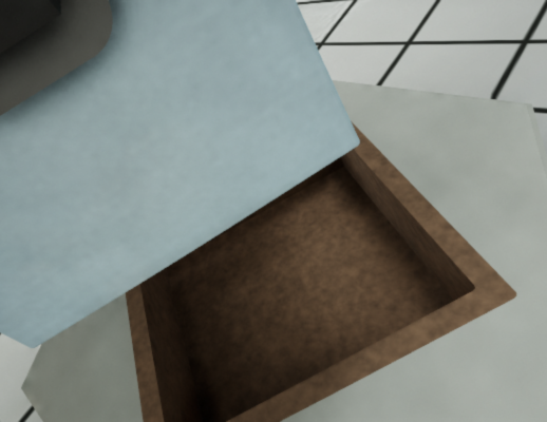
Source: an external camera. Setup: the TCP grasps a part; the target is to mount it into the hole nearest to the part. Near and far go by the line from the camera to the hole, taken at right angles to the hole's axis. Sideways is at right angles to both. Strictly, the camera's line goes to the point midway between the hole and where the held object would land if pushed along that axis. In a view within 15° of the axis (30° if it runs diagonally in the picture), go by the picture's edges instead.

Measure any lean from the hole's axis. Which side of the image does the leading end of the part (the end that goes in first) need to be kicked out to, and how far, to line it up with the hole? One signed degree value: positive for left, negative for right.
4°
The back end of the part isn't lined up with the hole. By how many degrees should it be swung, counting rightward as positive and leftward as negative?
+4°
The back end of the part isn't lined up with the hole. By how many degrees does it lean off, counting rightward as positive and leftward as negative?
-4°
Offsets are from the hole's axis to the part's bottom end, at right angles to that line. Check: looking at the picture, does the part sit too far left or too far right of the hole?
Too far left
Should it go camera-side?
Yes.
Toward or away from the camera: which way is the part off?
Away from the camera
